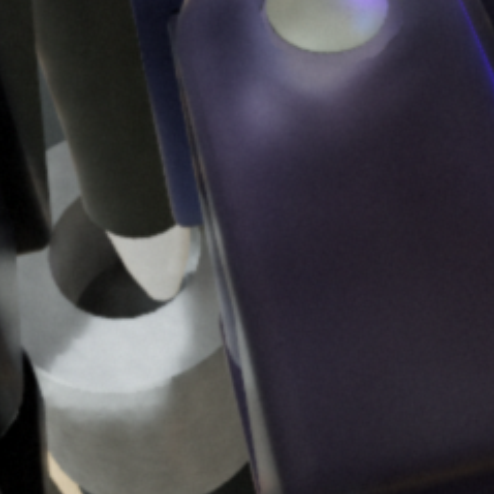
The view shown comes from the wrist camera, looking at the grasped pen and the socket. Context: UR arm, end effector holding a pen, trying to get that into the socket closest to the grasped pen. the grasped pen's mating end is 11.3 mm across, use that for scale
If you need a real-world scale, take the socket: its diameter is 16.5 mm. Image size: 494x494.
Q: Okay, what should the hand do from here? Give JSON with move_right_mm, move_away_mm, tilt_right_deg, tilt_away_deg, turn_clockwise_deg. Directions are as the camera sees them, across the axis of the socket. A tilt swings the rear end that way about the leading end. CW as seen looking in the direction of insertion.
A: {"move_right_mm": -3.2, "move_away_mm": 6.4, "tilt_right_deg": 1, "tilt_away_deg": -6, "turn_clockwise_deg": 0}

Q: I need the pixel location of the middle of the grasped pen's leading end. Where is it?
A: [163, 285]

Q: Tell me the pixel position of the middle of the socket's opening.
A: [124, 246]

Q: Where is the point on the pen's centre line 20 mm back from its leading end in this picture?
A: [138, 174]

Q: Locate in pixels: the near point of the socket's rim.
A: [138, 317]

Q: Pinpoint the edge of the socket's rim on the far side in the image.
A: [111, 181]

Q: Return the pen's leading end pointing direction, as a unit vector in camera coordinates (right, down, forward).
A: [0.07, 0.71, 0.70]

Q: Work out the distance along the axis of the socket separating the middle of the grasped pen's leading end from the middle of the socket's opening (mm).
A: 2

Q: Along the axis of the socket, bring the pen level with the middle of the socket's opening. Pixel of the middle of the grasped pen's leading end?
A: [164, 293]

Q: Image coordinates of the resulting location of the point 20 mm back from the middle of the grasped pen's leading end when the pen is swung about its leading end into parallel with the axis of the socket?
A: [145, 191]
